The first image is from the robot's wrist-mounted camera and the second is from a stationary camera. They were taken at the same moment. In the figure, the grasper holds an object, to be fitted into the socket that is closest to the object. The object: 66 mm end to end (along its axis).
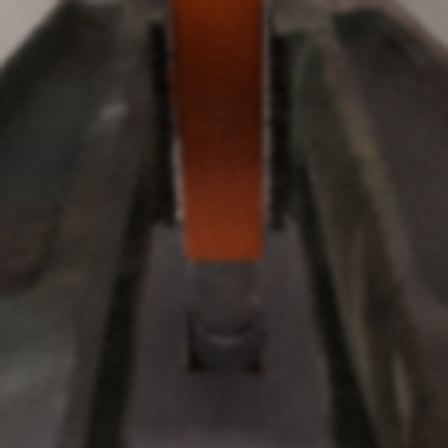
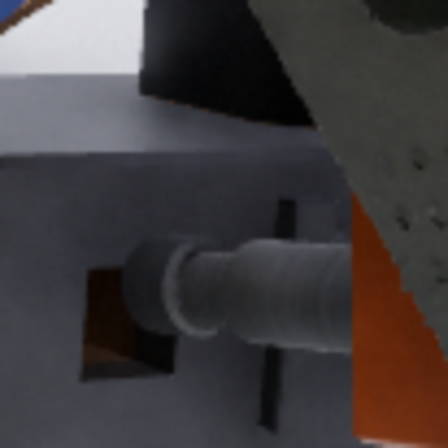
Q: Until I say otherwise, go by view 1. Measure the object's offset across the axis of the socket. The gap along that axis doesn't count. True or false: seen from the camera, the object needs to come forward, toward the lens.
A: False
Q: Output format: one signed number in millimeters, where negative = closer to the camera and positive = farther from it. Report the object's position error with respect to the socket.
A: -4.1
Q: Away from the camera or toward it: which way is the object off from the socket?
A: toward
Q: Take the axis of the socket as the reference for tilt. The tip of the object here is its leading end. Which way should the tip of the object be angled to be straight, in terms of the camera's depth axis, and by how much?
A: Toward the camera, 8°
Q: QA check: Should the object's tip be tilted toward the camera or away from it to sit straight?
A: The tip should be tilted 8° toward the camera.
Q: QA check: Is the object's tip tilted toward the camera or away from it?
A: The tip is tilted 8° away from the camera.
